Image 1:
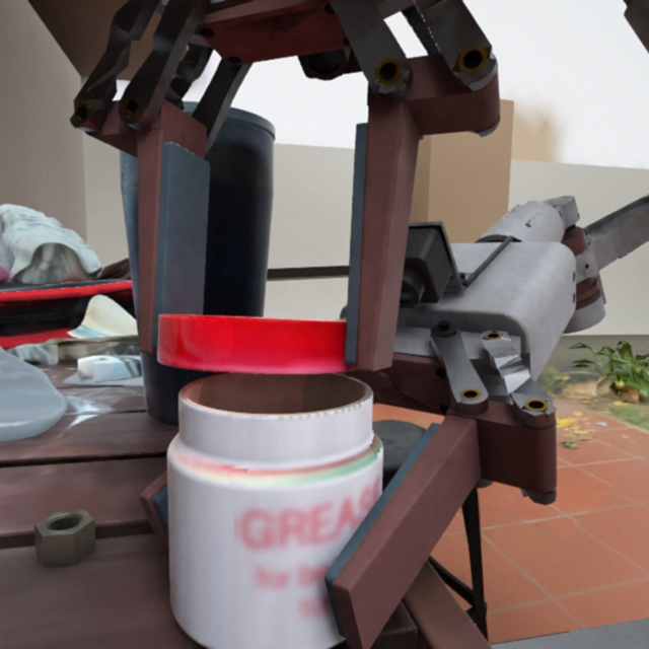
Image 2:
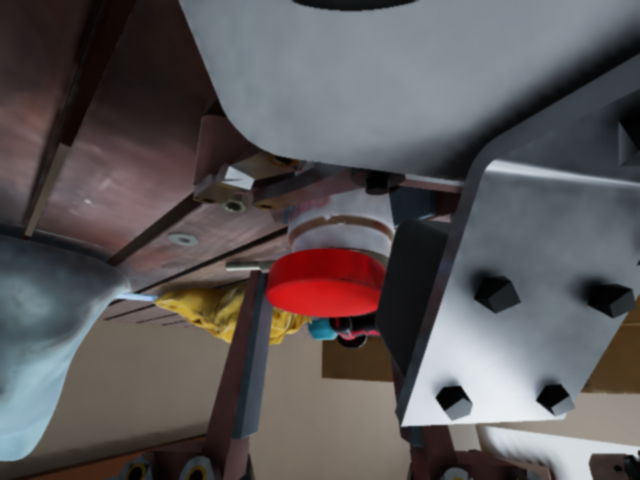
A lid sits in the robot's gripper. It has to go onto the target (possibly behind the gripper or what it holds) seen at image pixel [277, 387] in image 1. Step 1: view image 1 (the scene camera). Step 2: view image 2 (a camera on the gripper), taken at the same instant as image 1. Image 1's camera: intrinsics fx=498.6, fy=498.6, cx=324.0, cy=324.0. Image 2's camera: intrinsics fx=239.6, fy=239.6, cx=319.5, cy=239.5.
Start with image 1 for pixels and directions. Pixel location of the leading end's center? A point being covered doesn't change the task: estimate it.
[262, 362]

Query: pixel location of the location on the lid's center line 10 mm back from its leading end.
[263, 326]

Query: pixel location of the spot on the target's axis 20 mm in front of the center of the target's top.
[277, 313]

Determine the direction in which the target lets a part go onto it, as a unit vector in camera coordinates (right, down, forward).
[-0.02, 0.99, 0.12]

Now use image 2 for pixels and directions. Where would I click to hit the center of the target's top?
[341, 268]

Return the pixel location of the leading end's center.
[327, 276]

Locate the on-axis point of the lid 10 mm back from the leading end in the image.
[327, 296]

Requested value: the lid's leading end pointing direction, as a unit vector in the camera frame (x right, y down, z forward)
[0.02, -0.85, 0.53]

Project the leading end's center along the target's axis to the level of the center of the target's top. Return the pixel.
[327, 266]

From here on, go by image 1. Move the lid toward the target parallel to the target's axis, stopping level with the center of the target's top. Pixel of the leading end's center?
[262, 381]

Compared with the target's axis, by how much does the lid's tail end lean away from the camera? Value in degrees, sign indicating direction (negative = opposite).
5.6

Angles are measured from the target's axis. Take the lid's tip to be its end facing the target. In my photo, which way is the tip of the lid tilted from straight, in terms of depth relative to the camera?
Toward the camera

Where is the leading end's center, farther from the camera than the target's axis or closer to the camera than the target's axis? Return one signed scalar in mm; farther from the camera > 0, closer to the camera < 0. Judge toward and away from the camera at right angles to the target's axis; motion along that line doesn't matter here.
7.5

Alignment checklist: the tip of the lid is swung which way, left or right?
left

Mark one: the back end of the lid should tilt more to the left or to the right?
left
